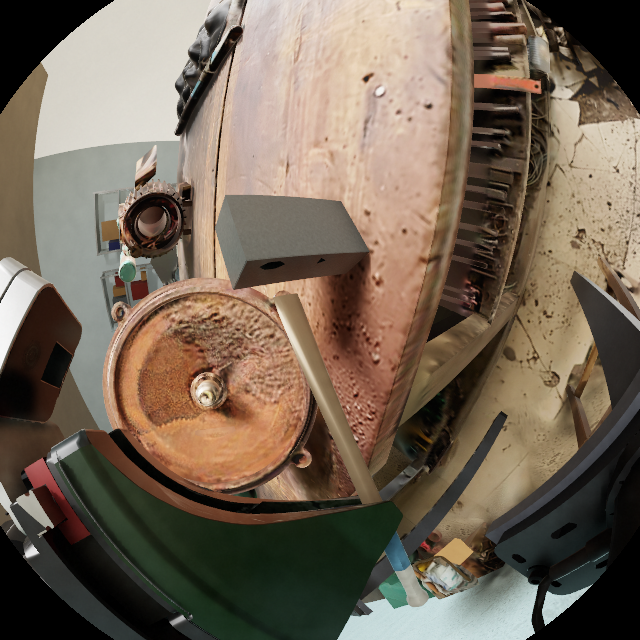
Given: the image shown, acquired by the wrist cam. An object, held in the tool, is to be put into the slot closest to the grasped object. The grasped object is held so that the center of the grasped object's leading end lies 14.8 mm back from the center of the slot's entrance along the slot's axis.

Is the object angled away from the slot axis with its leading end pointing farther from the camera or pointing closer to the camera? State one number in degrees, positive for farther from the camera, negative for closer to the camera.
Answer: 0
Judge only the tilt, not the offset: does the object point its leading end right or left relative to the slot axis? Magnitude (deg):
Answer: 0°
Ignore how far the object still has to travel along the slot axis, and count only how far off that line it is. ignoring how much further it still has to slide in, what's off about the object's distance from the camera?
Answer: it's too far
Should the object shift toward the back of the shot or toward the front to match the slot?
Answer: Toward the front
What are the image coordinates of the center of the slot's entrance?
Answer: [272, 265]
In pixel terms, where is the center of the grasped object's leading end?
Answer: [285, 295]
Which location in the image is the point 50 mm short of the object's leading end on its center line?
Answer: [327, 400]
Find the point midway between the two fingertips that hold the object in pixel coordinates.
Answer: [374, 496]
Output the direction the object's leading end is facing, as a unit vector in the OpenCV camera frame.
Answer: [-0.38, -0.90, 0.20]
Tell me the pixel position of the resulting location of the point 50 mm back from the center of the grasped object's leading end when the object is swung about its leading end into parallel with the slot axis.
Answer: [328, 400]
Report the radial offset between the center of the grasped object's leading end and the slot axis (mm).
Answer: 3.0 mm
